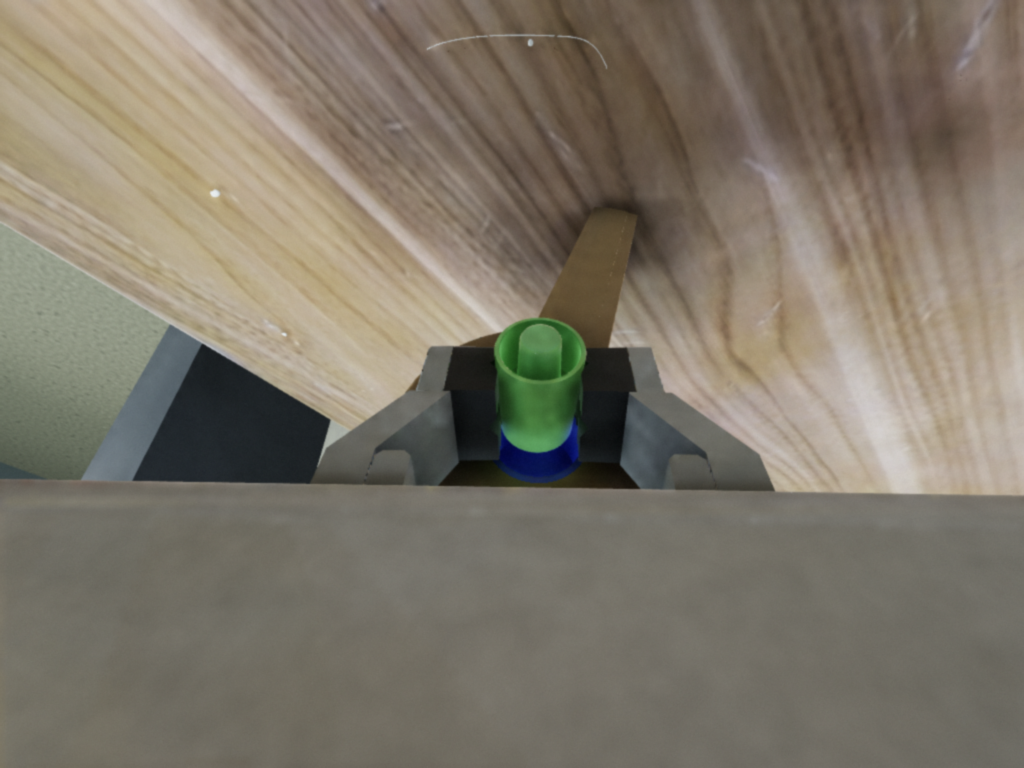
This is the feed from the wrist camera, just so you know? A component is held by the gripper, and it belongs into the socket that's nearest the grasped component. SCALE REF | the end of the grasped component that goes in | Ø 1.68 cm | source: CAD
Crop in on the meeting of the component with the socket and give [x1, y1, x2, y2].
[430, 290, 650, 510]
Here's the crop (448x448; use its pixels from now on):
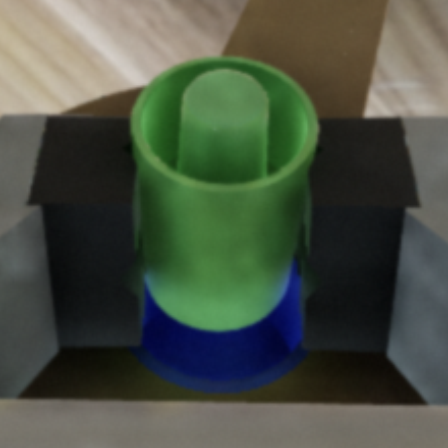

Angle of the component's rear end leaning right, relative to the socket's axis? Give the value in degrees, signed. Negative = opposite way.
-1

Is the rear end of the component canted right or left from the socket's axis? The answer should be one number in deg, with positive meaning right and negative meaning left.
-1
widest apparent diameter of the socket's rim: 186 px
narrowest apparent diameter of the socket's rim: 157 px

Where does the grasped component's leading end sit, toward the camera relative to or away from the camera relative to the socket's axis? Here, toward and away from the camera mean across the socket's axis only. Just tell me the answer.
away

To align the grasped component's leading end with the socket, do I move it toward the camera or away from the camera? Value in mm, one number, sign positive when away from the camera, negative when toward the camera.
-2.4
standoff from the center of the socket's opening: 1.4 mm
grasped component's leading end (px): (216, 270)

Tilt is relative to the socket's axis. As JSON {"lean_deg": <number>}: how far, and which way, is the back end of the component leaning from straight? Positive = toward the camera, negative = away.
{"lean_deg": -2}

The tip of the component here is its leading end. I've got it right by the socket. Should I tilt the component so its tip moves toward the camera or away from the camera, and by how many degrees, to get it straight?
Tip away from the camera, 2°
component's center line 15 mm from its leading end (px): (221, 182)
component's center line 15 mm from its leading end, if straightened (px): (224, 185)
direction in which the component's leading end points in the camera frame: [0.00, 0.64, 0.77]
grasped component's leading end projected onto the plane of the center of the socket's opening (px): (216, 278)
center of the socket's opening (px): (217, 297)

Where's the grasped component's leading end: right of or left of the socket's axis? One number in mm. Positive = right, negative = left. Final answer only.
-0.4
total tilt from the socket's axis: 2°
